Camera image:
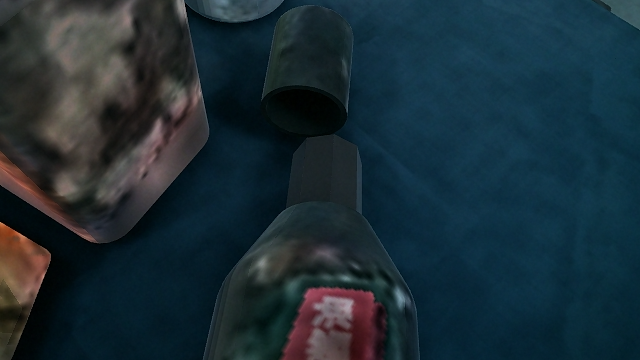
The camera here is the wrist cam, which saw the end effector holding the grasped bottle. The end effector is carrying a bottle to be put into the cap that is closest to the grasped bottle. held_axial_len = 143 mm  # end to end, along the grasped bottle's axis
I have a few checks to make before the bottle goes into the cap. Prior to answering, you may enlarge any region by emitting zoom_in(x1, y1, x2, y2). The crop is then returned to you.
zoom_in(160, 0, 520, 360)
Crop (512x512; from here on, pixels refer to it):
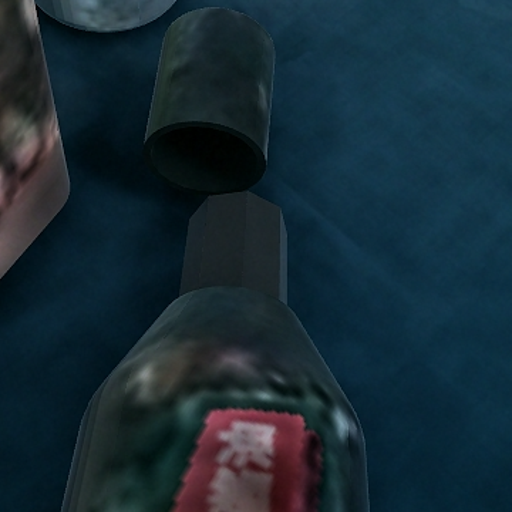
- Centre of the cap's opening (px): [204, 161]
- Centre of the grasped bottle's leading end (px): [238, 226]
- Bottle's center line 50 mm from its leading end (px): [222, 425]
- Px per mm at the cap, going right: 4.5
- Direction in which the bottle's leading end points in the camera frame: [0.07, -0.75, 0.66]
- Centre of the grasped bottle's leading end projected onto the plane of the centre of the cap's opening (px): [242, 191]
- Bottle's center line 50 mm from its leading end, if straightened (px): [216, 447]
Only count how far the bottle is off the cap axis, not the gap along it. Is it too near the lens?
No
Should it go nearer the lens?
Yes
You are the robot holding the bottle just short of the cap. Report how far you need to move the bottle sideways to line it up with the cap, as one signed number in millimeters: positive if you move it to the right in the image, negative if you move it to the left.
-9 mm
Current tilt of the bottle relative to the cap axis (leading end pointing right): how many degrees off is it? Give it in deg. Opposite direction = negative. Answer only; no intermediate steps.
0
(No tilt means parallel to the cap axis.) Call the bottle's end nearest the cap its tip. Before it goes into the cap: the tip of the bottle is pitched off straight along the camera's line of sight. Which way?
Away from the lens
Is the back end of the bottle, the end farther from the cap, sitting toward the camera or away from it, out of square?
Toward the camera
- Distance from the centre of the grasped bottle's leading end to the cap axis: 14 mm
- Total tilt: 13 deg
